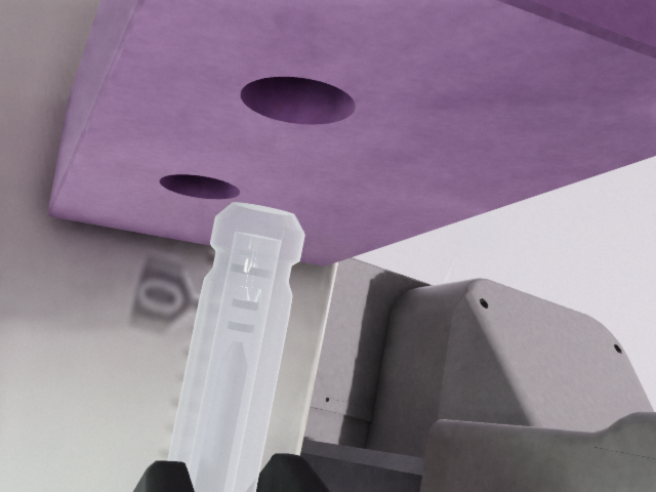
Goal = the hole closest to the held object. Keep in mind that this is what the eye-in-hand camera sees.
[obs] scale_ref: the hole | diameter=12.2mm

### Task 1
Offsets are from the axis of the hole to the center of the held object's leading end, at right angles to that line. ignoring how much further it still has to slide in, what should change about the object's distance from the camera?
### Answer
make it closer

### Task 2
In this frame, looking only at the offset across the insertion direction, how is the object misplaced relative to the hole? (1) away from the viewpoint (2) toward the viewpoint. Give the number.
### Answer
1

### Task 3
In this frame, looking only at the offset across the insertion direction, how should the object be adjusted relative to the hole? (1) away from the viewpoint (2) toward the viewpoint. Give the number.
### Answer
2

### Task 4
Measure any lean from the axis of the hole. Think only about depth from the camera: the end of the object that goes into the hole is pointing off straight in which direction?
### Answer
Toward the camera

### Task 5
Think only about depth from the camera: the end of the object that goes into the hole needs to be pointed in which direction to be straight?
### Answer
Away from the camera

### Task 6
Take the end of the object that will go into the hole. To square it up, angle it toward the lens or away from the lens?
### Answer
Away from the lens

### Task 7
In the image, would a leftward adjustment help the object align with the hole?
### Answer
No

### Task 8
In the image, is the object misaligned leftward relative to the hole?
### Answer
Yes

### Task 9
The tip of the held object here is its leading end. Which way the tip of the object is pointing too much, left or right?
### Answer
It points too much to the right.

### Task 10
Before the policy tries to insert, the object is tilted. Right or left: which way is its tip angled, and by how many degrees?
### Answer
Right, 5 degrees

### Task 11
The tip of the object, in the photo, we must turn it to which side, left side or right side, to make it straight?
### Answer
left
